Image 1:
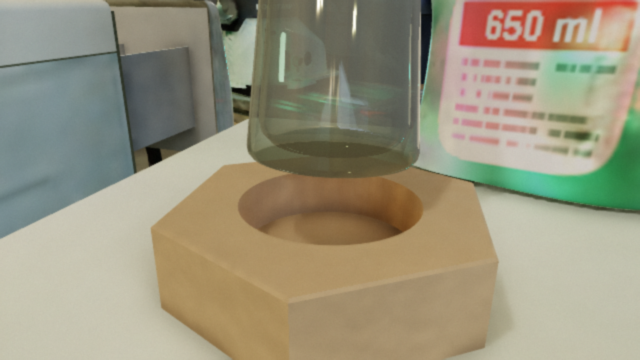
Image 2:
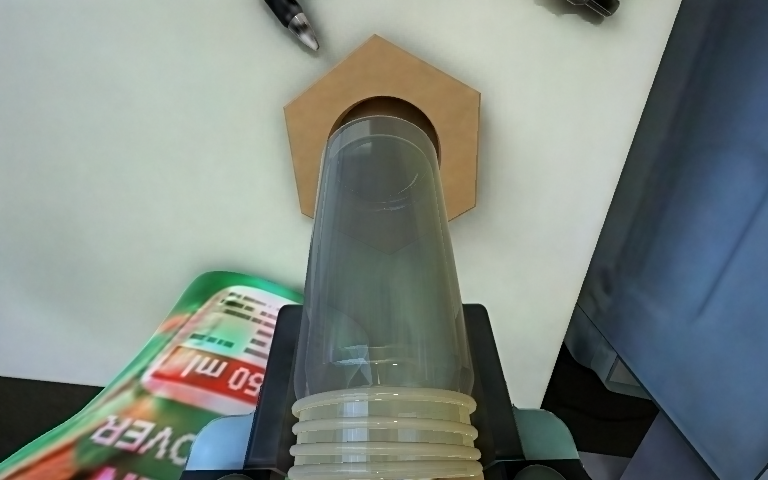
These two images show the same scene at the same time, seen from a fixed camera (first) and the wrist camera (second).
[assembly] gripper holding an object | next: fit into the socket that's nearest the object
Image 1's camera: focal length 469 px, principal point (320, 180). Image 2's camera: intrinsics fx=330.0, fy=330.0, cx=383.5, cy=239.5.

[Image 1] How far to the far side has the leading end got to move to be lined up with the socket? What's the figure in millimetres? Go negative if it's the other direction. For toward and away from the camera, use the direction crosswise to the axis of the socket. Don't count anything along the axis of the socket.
0.5
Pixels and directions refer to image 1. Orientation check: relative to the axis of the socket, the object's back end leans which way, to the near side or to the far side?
far side
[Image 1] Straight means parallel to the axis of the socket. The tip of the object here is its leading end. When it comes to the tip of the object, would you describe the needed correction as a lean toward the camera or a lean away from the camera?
Away
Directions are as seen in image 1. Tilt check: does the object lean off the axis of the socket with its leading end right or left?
left
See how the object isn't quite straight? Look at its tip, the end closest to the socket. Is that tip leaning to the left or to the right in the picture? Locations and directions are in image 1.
Left
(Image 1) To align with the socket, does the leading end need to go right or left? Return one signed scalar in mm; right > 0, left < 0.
-0.3
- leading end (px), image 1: (332, 162)
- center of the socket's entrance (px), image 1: (330, 201)
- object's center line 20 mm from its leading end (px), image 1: (335, 94)
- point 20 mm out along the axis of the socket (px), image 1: (331, 133)
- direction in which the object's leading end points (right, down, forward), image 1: [-0.05, 0.98, -0.20]
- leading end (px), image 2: (379, 162)
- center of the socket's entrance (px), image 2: (382, 158)
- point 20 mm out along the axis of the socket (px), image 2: (378, 167)
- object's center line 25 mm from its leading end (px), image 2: (380, 207)
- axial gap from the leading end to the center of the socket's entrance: 11.7 mm
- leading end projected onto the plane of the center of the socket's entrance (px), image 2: (381, 157)
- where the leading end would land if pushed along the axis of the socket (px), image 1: (331, 201)
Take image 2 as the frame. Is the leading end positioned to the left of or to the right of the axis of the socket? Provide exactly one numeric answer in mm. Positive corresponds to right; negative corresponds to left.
-0.4
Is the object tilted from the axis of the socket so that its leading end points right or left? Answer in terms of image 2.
left
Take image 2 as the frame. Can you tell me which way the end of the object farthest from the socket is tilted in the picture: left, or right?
Right
